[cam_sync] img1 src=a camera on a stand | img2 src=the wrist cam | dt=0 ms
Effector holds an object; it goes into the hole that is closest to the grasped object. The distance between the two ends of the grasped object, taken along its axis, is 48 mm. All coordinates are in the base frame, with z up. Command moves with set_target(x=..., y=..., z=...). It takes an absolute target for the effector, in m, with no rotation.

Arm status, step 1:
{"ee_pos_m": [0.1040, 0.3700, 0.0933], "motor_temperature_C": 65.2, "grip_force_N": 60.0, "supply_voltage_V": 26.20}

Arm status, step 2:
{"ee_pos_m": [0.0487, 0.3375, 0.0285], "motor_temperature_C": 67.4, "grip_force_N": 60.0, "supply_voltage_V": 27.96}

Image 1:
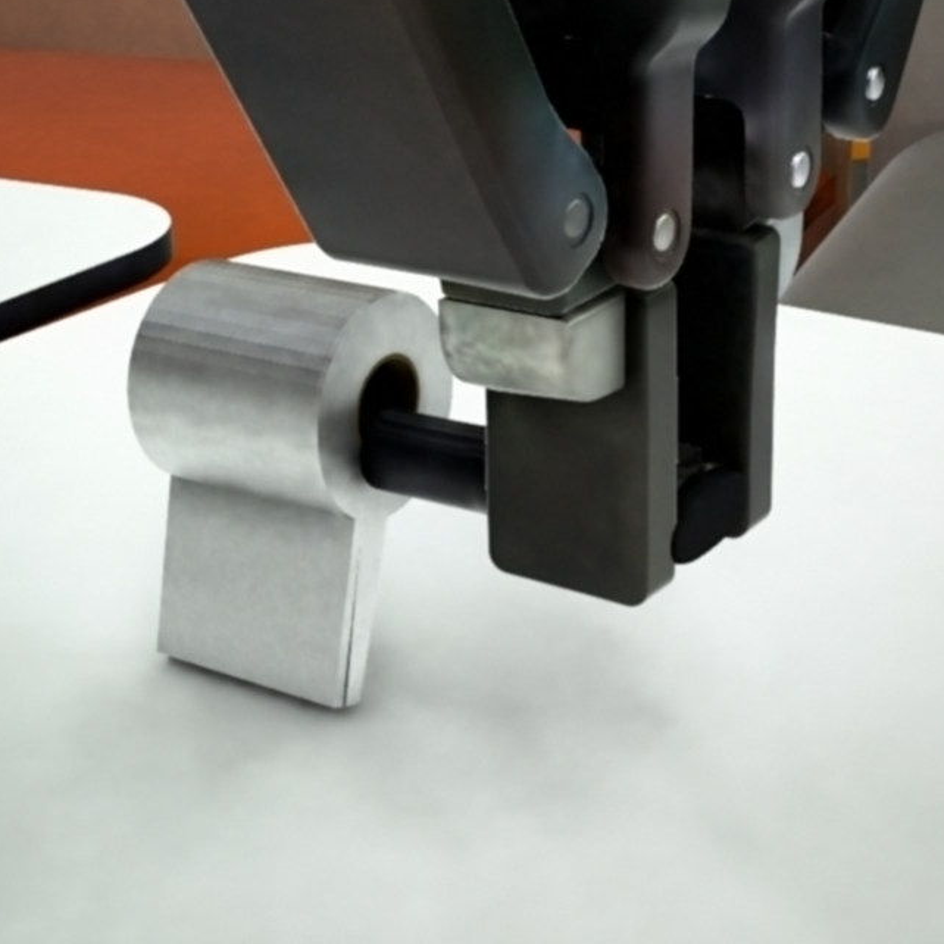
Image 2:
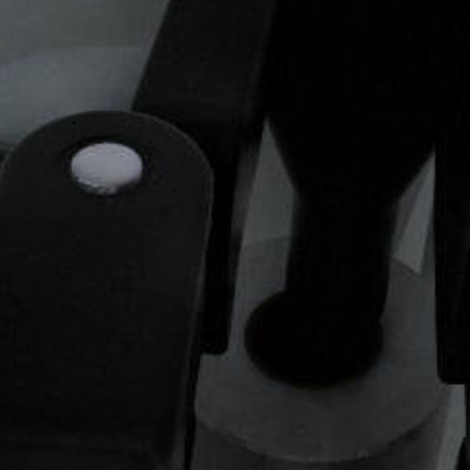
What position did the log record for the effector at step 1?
[0.1040, 0.3700, 0.0933]
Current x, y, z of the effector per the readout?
[0.0487, 0.3375, 0.0285]
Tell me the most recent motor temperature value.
67.4 C
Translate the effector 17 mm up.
set_target(x=0.0487, y=0.3375, z=0.0455)
